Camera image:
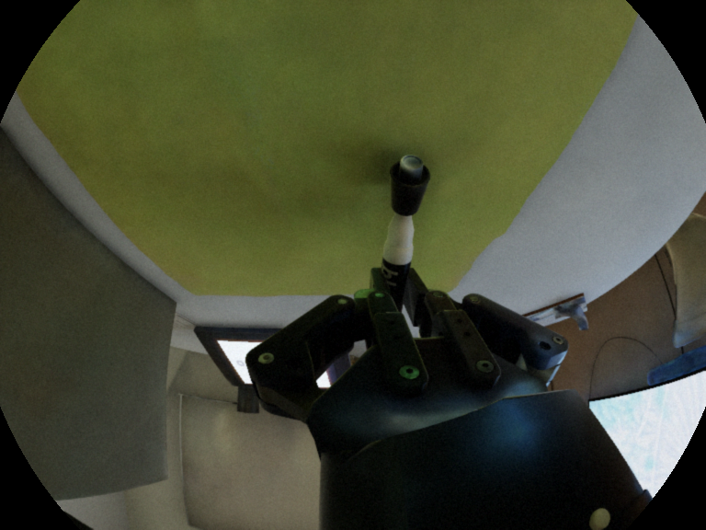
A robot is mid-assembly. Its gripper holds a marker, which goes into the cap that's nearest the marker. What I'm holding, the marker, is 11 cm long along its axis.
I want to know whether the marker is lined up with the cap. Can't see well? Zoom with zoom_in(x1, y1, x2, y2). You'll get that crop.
zoom_in(350, 180, 460, 290)
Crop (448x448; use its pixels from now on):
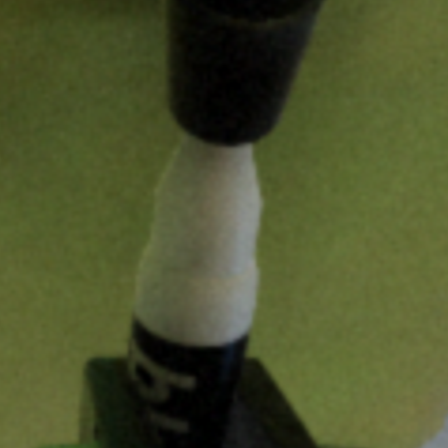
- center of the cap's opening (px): [224, 99]
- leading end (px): [217, 129]
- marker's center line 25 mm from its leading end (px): [195, 290]
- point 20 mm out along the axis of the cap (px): [208, 188]
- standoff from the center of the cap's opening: 3.5 mm
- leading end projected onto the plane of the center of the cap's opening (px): [220, 113]
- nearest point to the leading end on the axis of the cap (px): [221, 116]
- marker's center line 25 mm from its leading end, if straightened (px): [199, 233]

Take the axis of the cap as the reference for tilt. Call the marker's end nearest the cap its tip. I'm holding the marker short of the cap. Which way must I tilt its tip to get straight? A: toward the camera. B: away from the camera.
A

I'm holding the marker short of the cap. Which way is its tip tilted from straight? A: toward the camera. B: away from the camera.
B

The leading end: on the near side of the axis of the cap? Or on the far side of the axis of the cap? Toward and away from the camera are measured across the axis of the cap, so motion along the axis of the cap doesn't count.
near side
